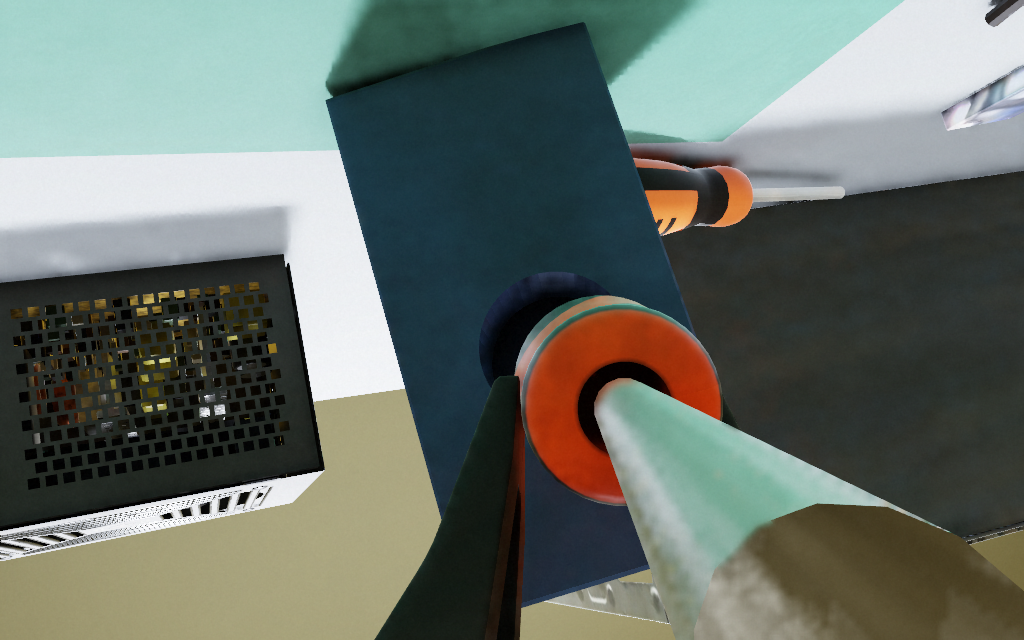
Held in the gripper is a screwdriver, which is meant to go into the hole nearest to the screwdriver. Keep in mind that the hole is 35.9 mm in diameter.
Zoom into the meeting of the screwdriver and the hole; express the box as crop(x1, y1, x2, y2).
crop(330, 130, 840, 640)
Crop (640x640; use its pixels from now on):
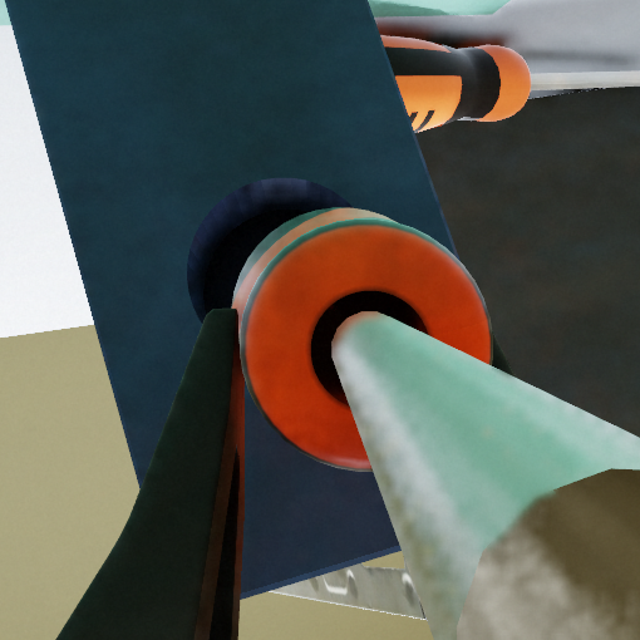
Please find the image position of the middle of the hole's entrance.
[282, 270]
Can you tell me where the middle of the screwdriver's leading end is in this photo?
[330, 306]
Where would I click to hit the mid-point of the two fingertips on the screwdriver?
[341, 330]
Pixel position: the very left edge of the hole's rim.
[186, 272]
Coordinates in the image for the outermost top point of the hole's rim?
[281, 177]
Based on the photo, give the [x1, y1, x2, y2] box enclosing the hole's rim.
[187, 178, 378, 366]
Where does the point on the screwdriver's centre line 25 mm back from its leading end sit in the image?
[334, 310]
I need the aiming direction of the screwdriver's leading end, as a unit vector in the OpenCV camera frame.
[0.07, 0.03, 1.00]
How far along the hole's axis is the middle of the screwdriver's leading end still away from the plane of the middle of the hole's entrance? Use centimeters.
Unclear when looking along the axis: roughly 0.00 to 1.40 cm. A look from the side would settle it.
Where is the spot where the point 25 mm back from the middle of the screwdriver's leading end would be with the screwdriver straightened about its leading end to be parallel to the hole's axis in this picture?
[330, 285]
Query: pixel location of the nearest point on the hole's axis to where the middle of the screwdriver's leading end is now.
[281, 268]
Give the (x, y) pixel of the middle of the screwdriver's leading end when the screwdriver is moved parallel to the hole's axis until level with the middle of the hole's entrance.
[330, 307]
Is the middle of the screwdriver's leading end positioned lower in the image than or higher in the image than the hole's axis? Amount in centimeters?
0.71 cm lower
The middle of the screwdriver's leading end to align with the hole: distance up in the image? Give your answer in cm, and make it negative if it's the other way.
0.71
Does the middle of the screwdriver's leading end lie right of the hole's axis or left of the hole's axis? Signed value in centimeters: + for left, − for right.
-0.89
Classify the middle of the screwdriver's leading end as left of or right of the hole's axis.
Right
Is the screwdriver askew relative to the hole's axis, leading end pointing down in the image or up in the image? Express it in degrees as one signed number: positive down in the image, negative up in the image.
-9
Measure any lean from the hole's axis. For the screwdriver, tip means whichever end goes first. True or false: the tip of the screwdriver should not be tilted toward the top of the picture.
True
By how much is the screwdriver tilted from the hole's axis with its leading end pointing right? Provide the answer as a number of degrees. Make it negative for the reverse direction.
-1
